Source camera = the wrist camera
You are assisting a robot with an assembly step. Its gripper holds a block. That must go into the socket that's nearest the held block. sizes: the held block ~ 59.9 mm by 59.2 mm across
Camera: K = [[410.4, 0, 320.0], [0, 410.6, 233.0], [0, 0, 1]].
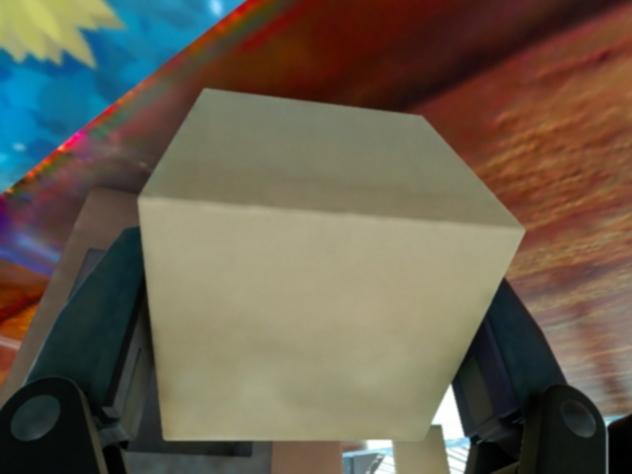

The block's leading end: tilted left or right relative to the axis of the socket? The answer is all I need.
Right
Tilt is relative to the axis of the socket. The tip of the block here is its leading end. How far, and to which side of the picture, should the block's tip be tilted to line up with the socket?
15° to the left
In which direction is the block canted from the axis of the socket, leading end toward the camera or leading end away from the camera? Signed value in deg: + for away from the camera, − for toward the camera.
-16
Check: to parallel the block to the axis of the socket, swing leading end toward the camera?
No
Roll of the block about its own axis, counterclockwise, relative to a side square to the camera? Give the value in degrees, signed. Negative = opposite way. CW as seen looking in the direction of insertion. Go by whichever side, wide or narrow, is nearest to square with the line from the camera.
+9
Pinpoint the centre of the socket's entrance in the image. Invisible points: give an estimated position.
(172, 354)
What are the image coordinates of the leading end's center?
(295, 341)
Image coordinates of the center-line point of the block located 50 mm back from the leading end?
(320, 186)
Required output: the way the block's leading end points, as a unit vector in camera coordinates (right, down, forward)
[-0.14, 0.83, 0.54]
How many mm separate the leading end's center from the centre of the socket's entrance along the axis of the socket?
38.0 mm
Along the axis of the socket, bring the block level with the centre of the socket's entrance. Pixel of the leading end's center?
(264, 382)
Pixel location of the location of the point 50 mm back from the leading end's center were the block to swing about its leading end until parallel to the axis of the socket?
(370, 245)
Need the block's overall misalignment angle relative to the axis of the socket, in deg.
22 degrees
